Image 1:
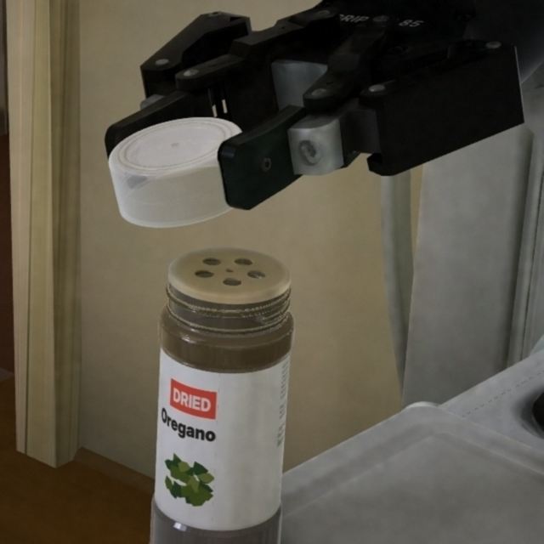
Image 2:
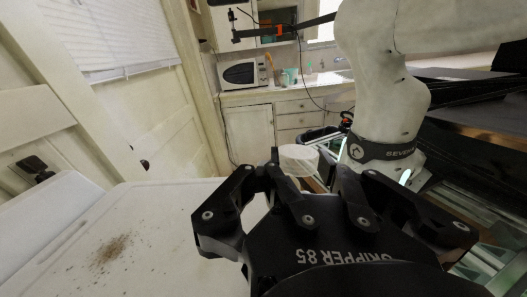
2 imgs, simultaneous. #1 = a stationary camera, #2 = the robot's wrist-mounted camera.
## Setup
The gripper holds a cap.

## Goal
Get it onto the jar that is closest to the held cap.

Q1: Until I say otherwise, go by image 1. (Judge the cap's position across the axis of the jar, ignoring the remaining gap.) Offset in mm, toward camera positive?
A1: -6.8 mm
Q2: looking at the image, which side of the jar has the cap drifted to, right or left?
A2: left
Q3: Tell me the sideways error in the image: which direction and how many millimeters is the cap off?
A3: Left, 14.8 mm
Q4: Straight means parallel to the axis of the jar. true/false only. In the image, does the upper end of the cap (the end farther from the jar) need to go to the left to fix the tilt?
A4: false
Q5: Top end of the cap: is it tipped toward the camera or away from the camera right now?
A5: toward
